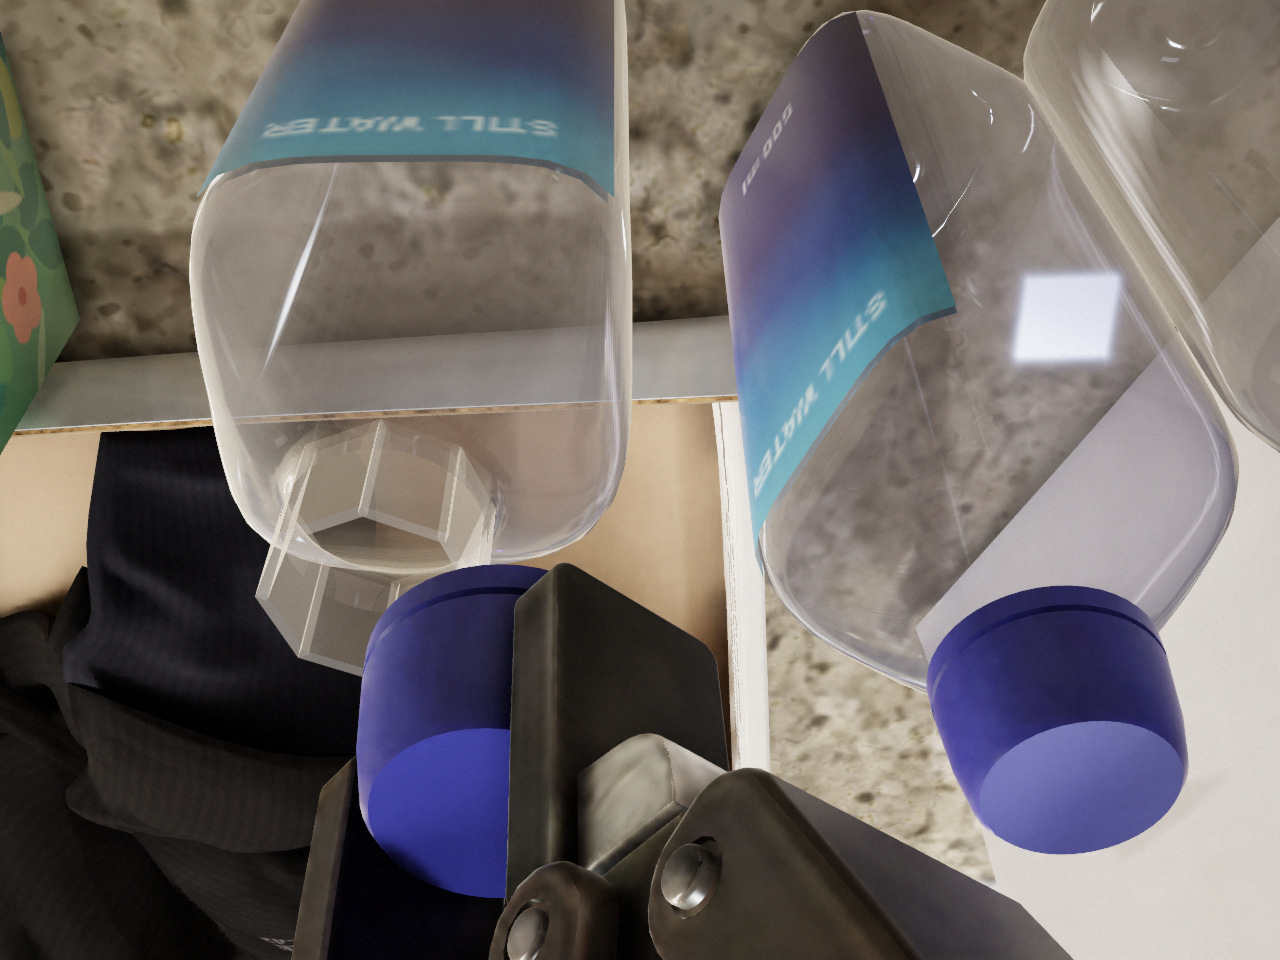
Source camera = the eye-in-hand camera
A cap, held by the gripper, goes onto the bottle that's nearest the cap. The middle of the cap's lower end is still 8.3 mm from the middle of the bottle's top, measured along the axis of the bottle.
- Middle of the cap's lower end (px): (508, 668)
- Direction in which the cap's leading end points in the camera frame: [0.00, -0.59, 0.81]
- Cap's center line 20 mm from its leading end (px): (494, 806)
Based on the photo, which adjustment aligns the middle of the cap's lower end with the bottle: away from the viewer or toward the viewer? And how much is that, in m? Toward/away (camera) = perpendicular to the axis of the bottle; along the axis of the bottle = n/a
Toward, 0.0005 m
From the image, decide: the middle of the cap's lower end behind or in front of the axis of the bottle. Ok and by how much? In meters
Behind, 0.0005 m
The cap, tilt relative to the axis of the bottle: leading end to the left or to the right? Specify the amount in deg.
Right, 1°
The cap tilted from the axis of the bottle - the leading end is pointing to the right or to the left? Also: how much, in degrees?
Right, 1°
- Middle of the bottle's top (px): (371, 597)
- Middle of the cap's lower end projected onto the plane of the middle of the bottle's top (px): (512, 619)
